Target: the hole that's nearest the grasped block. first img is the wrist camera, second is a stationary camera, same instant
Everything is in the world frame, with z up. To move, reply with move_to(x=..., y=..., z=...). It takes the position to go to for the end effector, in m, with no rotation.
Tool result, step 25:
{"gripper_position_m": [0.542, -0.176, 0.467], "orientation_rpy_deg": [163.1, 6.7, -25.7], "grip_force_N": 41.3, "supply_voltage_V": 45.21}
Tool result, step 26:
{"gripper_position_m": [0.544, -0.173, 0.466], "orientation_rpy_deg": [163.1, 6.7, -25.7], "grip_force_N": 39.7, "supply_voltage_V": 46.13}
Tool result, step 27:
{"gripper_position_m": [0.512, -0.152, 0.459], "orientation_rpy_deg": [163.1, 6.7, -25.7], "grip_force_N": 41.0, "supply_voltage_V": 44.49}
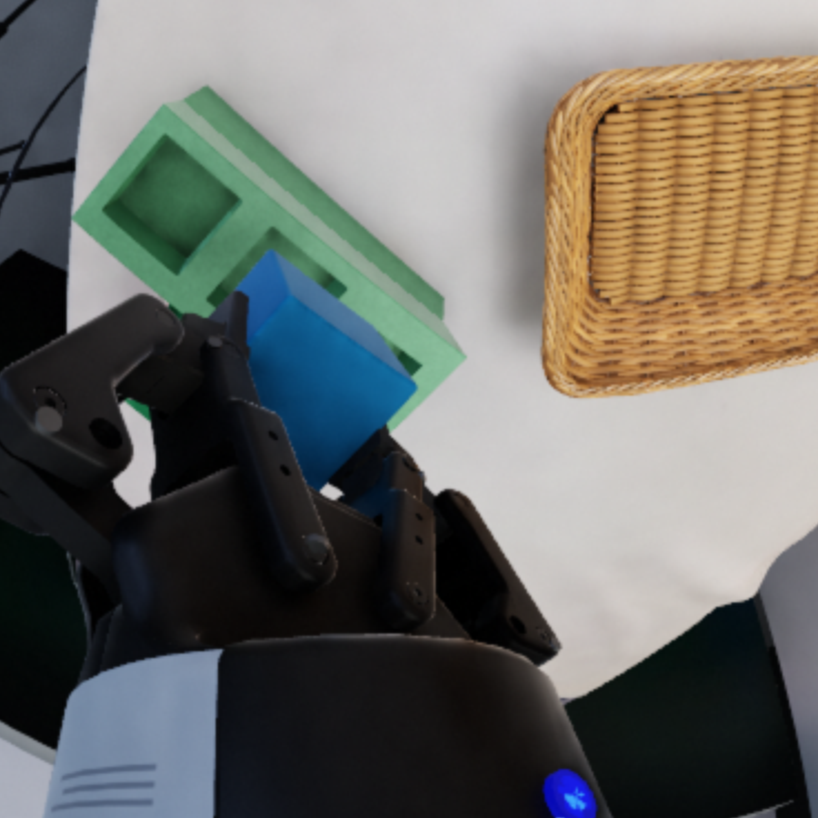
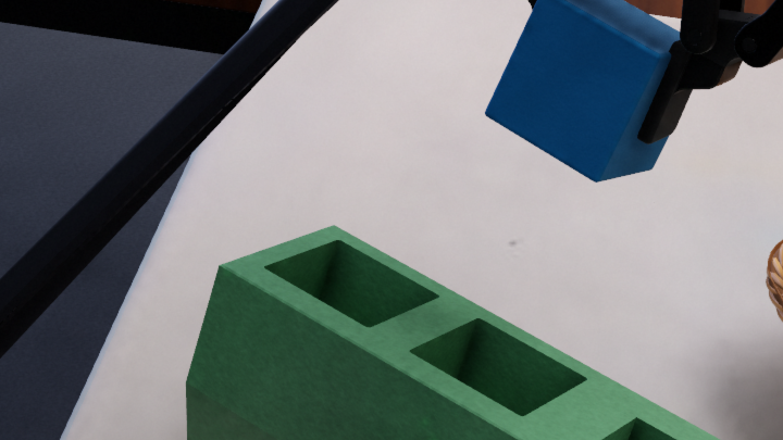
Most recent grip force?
41.0 N
